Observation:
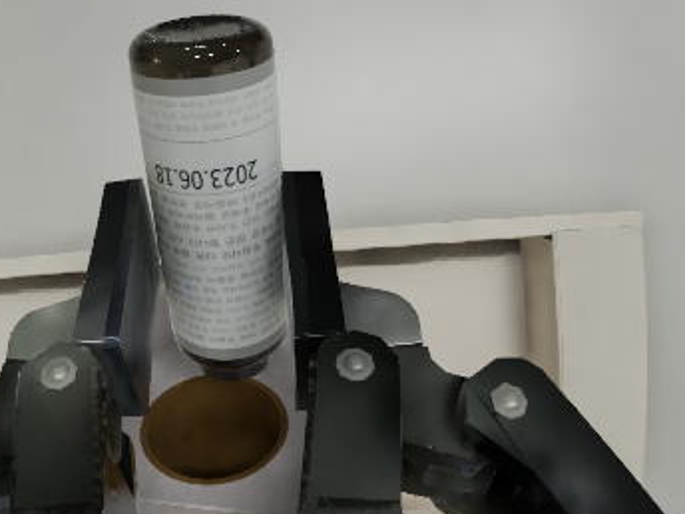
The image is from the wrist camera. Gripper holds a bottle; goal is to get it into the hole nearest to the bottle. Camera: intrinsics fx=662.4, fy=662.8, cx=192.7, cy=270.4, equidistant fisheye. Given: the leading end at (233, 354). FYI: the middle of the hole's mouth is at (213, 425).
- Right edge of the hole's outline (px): (280, 415)
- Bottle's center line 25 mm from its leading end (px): (223, 257)
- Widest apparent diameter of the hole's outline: 135 px
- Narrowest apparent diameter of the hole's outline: 100 px
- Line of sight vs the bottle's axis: 48 degrees
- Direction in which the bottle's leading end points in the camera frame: [0.11, 0.82, 0.57]
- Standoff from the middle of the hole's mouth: 12 mm
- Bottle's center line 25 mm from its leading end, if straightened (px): (221, 257)
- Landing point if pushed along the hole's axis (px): (238, 394)
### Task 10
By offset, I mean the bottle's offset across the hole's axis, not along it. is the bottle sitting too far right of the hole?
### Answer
yes
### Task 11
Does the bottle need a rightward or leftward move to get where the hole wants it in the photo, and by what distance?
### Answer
Leftward, 6 mm
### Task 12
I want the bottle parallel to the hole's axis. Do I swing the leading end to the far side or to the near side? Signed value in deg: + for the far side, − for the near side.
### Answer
0
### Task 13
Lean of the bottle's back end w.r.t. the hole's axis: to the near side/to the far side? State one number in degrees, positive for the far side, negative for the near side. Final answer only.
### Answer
0
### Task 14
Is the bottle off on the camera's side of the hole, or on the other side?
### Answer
the other side
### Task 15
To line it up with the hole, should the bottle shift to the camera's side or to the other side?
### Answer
the camera's side
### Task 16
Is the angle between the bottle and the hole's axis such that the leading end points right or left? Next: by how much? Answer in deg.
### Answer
1 degree left
